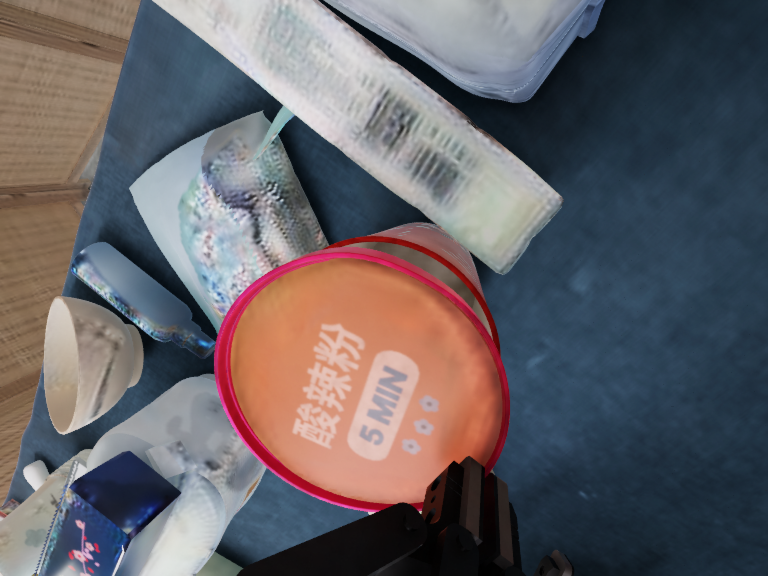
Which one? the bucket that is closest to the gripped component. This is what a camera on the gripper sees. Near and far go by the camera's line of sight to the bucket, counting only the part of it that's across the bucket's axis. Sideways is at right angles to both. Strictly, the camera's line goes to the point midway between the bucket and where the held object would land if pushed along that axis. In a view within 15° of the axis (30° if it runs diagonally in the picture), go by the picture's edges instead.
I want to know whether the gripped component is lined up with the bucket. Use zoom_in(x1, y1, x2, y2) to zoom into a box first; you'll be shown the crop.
zoom_in(150, 90, 570, 510)
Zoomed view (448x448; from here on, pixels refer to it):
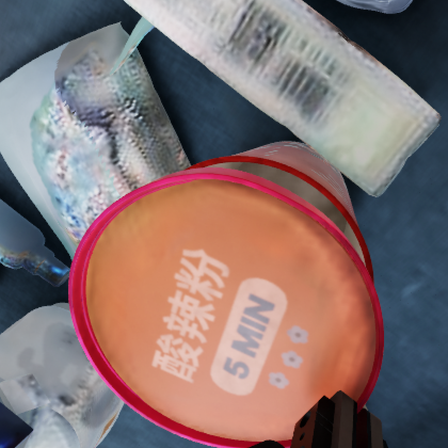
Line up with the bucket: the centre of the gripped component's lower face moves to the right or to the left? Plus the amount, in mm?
0.9 mm right
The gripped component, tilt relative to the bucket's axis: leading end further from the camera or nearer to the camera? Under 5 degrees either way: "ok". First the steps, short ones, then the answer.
If it were straight, the gripped component would be seen about 37° from end-on
It's seen about 35° from end-on
Its rear end leans 37 - 35 = 2° nearer to the camera, so its leading end points further from the camera
Final answer: ok
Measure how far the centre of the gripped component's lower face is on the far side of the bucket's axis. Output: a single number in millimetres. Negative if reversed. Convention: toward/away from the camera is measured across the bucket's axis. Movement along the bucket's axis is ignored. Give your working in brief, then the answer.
Leading end at [226, 312], bucket at [247, 279]
Gap along the axis ≈ 22.2 mm
Pushed straight on, it lands at [240, 286]
Its miss has a component of 9.2 px further from the camera
Scale that way ≈ 1.9 px/mm
Offset = 9.2 / 1.9 = 4.8 mm
Final answer: 4.8
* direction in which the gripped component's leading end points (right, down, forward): [0.23, -0.30, 0.93]
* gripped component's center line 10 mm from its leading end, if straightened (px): [218, 326]
